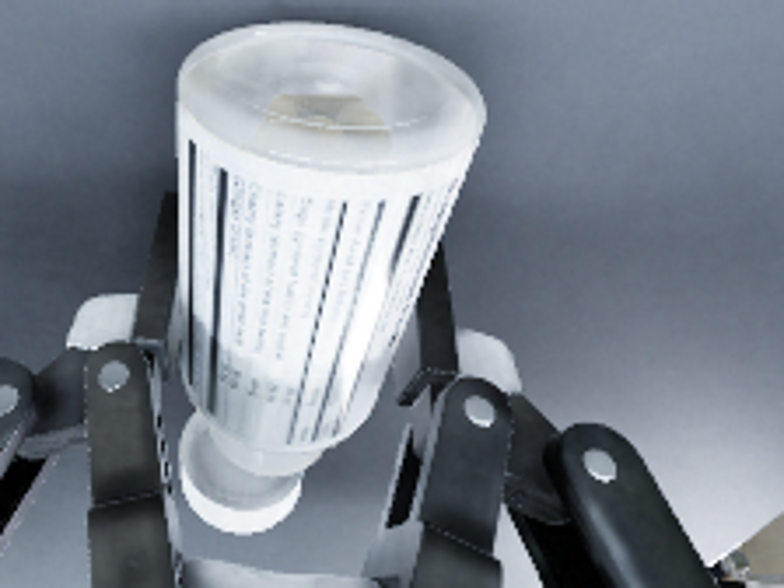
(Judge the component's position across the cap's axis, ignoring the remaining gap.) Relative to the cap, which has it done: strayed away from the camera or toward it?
toward
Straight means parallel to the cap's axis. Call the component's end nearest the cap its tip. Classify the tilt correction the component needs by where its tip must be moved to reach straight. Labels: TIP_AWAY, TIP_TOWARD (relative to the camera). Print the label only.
TIP_TOWARD
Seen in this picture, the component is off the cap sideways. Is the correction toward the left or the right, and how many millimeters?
Toward the left, 6.3 mm
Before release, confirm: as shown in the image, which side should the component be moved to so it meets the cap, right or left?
Left
